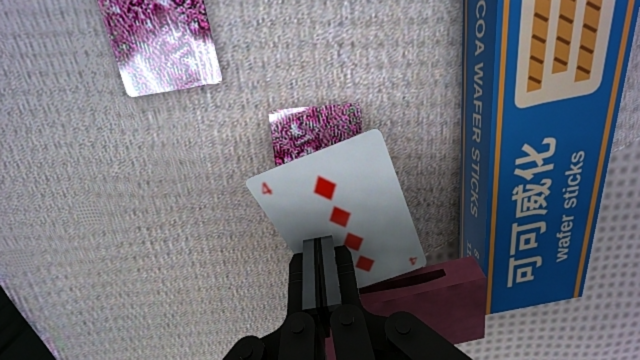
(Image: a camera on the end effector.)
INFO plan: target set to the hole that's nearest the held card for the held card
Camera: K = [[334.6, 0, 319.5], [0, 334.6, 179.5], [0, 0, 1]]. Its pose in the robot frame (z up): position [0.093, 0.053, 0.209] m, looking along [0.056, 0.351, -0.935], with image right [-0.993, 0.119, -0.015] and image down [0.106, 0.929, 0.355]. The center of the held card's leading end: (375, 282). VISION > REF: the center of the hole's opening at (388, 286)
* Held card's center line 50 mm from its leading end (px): (342, 219)
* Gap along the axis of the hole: 5.3 mm
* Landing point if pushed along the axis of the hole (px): (377, 288)

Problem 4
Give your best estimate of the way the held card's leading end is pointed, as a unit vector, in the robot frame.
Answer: [-0.28, 0.92, -0.27]

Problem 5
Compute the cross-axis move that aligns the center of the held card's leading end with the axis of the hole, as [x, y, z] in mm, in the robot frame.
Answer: [-5.7, -0.8, 0.3]

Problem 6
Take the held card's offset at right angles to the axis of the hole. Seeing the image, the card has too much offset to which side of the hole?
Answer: The left

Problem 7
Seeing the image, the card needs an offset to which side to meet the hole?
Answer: The right

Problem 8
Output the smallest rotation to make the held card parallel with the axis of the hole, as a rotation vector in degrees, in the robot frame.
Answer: [0, -2, -7]

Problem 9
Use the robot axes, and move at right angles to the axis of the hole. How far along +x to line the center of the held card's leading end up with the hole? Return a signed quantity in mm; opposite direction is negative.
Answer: -5.7

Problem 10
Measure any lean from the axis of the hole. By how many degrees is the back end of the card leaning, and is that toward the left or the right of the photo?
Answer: 7.5°, toward the left.

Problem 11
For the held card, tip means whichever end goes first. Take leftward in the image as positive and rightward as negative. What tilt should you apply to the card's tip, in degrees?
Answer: 7.5°
